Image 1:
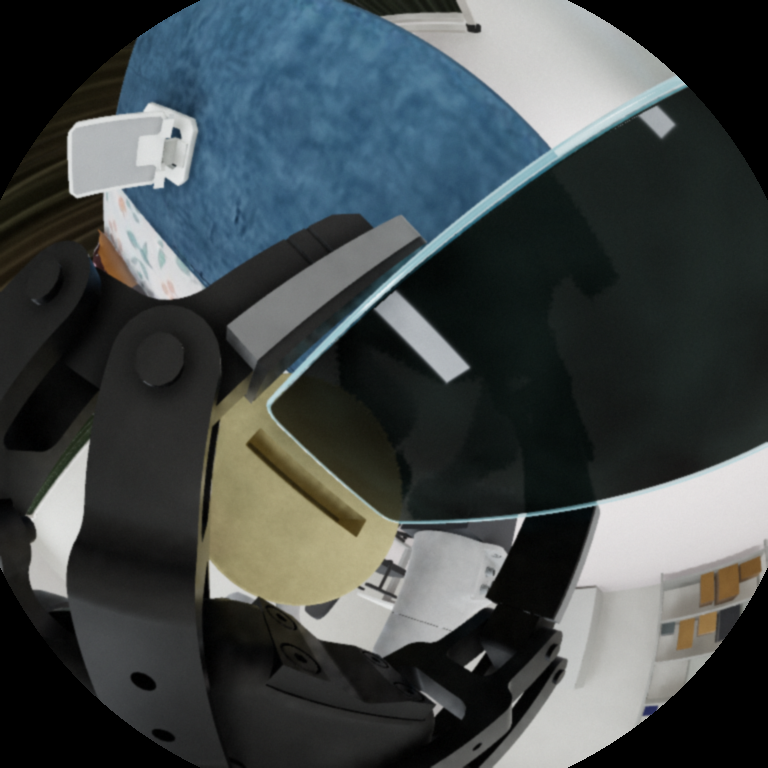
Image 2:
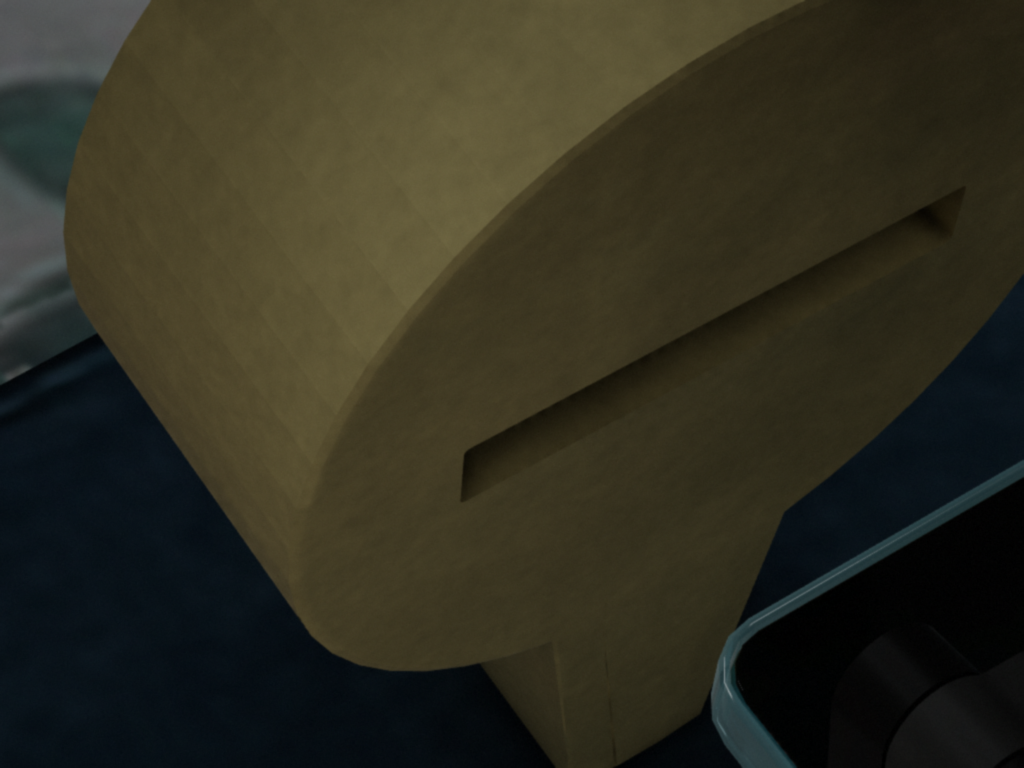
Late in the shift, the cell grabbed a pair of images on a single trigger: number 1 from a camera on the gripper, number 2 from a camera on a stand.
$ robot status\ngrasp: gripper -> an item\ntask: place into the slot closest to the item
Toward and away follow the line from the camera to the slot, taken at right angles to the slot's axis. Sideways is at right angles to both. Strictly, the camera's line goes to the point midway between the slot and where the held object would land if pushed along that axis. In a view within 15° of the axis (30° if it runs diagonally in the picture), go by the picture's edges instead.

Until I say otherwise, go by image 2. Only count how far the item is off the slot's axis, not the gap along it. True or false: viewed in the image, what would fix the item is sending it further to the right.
False
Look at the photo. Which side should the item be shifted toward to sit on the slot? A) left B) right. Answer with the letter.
A
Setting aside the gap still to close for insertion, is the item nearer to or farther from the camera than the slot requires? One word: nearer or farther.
farther
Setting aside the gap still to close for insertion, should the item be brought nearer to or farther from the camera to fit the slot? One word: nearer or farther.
nearer
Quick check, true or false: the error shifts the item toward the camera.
False
